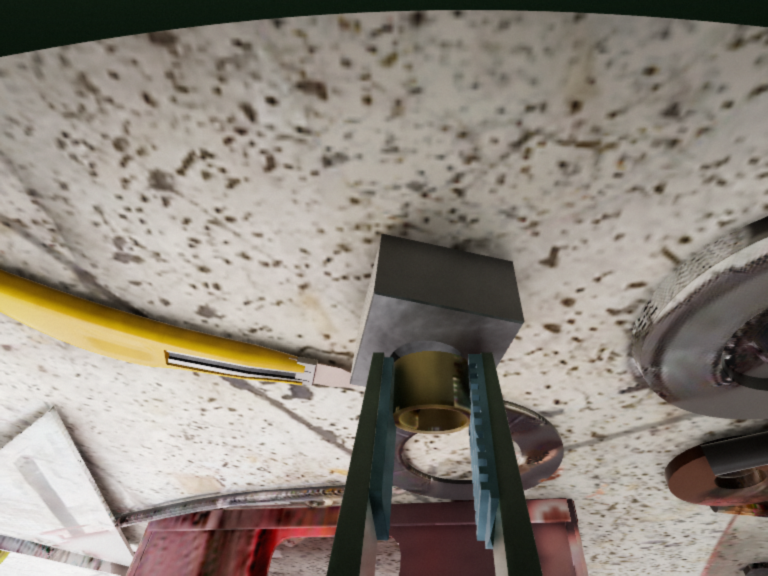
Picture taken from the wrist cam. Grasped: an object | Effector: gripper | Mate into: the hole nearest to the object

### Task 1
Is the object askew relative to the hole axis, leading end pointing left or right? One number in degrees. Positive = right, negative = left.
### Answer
-1
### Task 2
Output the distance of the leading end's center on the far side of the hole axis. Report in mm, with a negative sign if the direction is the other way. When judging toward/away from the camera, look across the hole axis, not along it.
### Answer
-9.3
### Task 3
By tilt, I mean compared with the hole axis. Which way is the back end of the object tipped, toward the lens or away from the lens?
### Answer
Away from the lens
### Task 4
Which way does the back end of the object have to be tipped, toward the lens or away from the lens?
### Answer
Toward the lens
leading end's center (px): (432, 369)
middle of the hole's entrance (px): (427, 365)
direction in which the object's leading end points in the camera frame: [0.05, -0.81, 0.58]
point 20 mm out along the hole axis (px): (426, 415)
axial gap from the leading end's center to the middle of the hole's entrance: 8.8 mm
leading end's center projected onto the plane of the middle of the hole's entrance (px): (432, 348)
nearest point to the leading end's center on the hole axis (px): (427, 386)
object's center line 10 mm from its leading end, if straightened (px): (432, 395)
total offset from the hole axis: 9.4 mm
